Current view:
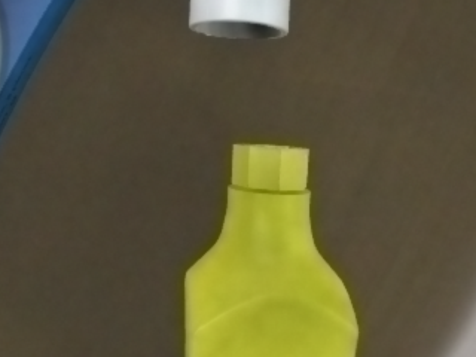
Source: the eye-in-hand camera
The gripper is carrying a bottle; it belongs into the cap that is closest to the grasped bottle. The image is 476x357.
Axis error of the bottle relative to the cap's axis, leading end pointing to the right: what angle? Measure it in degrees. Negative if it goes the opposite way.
-1

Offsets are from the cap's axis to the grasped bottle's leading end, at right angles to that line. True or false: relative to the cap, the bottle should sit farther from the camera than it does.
False

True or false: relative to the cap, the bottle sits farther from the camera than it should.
True

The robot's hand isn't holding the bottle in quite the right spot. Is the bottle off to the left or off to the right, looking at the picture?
It's off to the right.
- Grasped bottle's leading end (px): [271, 146]
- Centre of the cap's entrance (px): [238, 30]
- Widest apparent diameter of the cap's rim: 87 px
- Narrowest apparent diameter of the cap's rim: 16 px
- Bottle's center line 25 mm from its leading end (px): [267, 231]
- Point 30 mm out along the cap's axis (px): [234, 136]
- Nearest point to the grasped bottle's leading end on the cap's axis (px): [234, 144]
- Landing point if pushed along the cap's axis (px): [276, 34]
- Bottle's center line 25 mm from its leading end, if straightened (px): [266, 231]
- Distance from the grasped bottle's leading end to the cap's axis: 11 mm
